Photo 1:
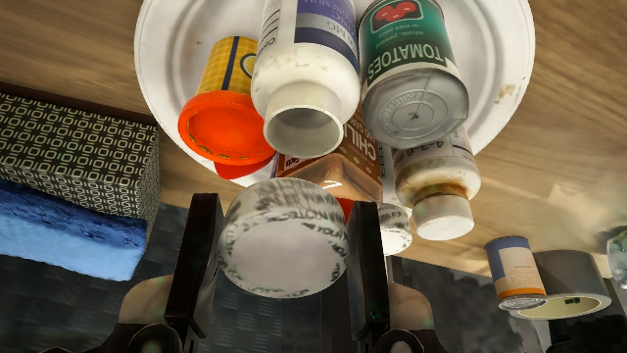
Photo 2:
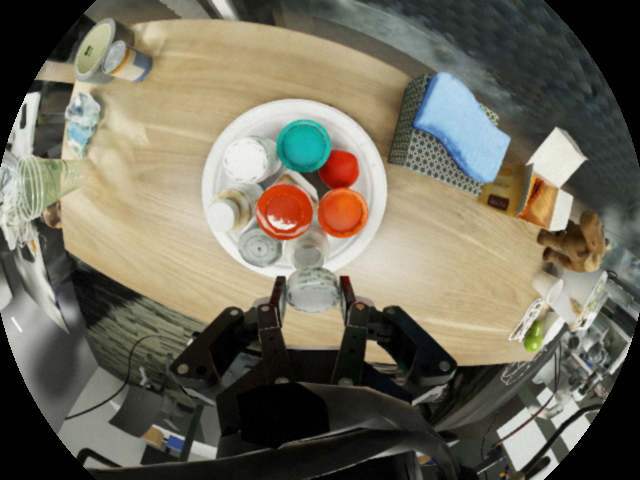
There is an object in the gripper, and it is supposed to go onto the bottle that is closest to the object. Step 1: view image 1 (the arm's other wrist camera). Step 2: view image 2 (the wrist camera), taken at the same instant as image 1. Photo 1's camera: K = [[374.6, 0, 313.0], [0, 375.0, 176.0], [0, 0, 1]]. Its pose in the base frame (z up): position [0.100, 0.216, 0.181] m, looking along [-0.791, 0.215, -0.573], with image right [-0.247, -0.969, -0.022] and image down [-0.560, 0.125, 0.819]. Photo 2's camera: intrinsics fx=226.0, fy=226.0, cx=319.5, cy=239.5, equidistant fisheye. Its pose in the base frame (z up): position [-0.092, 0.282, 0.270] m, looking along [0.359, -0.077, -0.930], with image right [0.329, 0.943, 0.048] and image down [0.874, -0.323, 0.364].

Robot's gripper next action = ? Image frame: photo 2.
Swing the object's rear end 19 degrees to the near side, pivoting on its leading end. Move the object 4.2 mm left. Then push it straight on.
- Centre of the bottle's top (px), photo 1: [303, 134]
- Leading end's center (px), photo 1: [286, 220]
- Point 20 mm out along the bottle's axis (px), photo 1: [301, 176]
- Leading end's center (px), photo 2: [312, 281]
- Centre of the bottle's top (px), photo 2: [307, 260]
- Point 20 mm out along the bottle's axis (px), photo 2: [307, 270]
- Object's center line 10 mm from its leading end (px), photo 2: [312, 292]
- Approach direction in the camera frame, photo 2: [-0.05, -0.36, 0.93]
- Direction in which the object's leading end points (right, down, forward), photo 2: [-0.04, -0.65, 0.76]
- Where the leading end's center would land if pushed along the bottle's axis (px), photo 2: [311, 259]
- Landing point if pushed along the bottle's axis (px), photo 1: [292, 133]
